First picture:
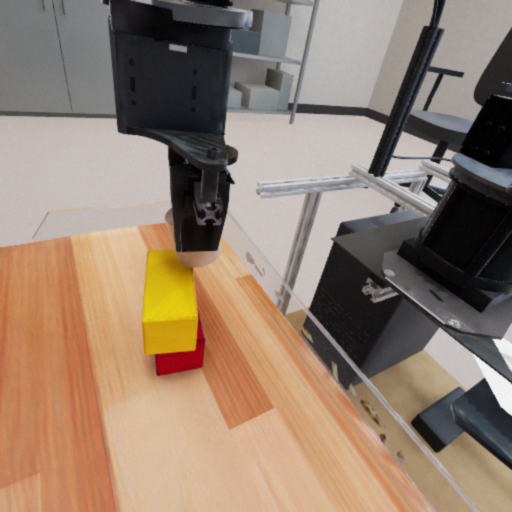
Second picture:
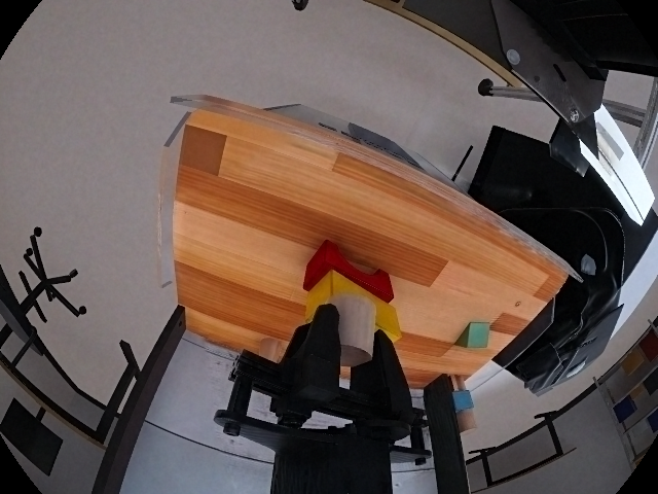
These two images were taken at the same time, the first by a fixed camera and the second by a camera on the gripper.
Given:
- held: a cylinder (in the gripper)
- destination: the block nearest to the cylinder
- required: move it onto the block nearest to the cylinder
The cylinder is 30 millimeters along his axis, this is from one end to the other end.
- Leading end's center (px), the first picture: [199, 252]
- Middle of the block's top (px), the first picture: [170, 279]
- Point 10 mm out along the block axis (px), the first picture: [169, 266]
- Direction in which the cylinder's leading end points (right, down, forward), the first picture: [0.07, 0.77, 0.64]
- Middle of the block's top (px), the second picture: [355, 332]
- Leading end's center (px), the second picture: [350, 307]
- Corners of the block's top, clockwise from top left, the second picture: [303, 323], [331, 298], [402, 337], [373, 357]
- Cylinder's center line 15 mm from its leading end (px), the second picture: [347, 331]
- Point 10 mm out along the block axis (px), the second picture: [356, 344]
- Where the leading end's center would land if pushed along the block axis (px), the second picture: [350, 302]
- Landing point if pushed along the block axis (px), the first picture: [199, 258]
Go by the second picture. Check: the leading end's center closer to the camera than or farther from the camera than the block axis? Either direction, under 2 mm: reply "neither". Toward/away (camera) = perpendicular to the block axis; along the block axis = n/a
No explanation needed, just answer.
Closer
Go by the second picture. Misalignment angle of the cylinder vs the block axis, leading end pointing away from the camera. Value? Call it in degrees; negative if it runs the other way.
-10
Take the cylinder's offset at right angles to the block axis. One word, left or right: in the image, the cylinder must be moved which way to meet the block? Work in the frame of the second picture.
right
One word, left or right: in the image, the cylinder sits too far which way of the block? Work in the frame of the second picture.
left
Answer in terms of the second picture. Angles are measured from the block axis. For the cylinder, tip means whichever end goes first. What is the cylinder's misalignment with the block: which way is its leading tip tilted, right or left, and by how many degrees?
Right, 9 degrees
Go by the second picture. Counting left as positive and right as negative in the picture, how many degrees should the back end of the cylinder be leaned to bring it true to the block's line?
-9°
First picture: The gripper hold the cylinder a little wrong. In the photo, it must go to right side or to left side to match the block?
Left side
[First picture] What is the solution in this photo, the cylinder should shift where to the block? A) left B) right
A
